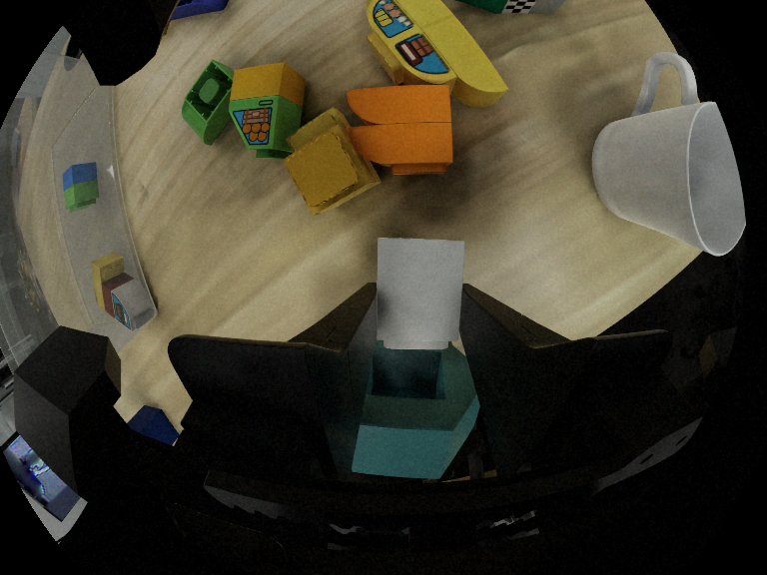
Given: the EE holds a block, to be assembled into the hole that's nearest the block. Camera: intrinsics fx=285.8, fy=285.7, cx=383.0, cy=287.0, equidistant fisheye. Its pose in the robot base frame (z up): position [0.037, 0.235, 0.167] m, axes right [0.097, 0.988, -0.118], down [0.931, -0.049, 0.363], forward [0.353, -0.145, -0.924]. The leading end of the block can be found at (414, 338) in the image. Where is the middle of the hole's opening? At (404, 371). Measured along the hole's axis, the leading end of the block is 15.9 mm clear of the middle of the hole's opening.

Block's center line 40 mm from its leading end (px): (418, 246)
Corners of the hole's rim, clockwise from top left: (372, 347), (441, 352), (445, 399), (359, 393)
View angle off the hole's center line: 52°
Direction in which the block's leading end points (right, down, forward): [-0.02, 0.98, 0.18]
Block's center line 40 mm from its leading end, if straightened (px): (419, 248)
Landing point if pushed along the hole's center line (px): (412, 366)
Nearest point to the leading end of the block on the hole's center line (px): (406, 342)
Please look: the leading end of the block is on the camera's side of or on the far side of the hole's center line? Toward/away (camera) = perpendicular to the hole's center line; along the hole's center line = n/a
Far side
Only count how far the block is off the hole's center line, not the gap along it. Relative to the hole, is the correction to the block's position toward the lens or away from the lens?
Toward the lens
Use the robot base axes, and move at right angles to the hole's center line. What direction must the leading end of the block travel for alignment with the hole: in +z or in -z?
+z
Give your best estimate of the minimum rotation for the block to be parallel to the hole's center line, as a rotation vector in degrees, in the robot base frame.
[1, 11, -1]
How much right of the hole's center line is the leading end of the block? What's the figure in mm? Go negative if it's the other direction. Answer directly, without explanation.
+3.2
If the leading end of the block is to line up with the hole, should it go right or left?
Left
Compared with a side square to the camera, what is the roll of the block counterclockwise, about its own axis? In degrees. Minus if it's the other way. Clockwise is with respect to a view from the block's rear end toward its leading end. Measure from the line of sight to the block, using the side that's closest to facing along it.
+5
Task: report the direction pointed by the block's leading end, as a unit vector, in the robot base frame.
[0.98, -0.09, 0.20]
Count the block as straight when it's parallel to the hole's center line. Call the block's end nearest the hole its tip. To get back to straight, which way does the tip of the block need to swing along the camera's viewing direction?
Away from the camera
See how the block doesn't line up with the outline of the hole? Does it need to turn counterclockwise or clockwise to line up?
clockwise
